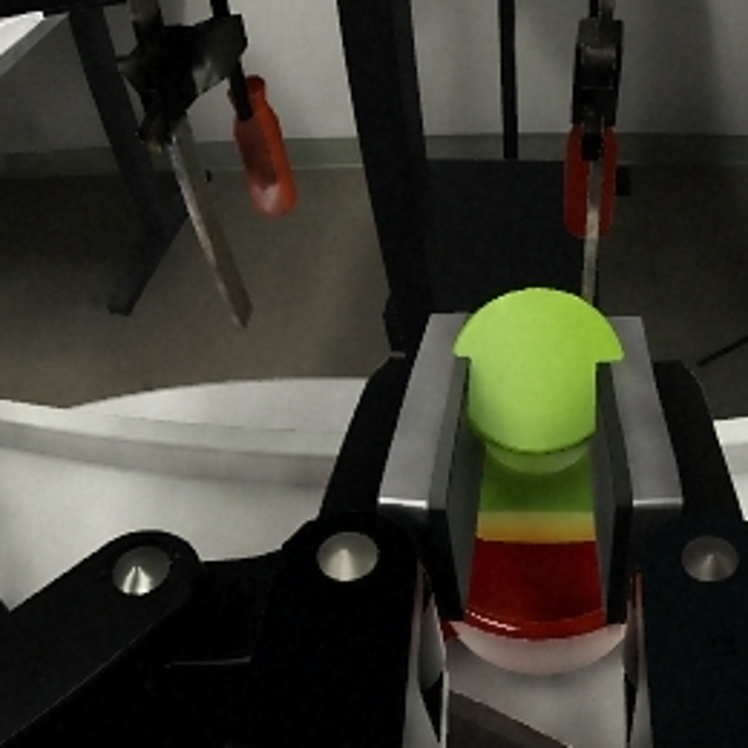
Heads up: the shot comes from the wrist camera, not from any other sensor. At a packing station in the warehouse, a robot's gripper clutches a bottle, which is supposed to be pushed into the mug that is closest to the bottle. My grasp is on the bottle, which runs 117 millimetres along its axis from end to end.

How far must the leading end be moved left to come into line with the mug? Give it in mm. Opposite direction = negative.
0.6
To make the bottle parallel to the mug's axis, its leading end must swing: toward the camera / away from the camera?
toward
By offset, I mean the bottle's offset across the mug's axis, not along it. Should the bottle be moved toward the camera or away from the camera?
away from the camera
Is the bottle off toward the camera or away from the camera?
toward the camera
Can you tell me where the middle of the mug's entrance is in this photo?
(539, 490)
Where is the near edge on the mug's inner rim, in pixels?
(543, 622)
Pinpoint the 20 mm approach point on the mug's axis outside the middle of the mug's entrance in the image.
(538, 457)
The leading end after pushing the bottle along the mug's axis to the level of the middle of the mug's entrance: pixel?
(541, 503)
